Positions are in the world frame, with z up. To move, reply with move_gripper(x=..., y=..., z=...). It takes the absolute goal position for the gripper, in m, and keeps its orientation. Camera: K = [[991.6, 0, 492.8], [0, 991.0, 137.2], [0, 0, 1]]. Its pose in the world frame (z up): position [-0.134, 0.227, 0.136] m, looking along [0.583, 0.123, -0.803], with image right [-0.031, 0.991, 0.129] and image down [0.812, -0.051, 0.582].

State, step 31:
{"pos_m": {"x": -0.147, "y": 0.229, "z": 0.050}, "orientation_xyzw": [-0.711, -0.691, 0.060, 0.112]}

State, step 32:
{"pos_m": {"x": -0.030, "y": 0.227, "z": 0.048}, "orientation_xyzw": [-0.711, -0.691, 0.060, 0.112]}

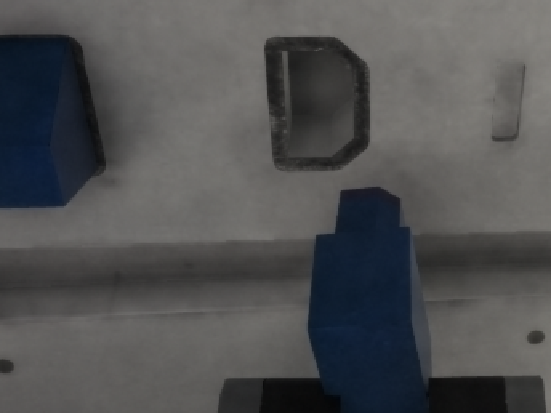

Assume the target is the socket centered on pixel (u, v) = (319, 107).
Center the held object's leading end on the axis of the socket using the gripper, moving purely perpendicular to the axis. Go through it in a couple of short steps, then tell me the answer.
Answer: Now at {"x": -0.030, "y": 0.227, "z": 0.048}
Move by {"x": -0.014, "y": -0.008, "z": 0.000}
x: -0.030 - 0.014 = -0.044
y: 0.227 - 0.008 = 0.219
z: 0.048 + 0.000 = 0.048
=> move_gripper(x=-0.044, y=0.219, z=0.048)

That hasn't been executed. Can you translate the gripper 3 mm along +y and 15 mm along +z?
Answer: move_gripper(x=-0.030, y=0.230, z=0.063)
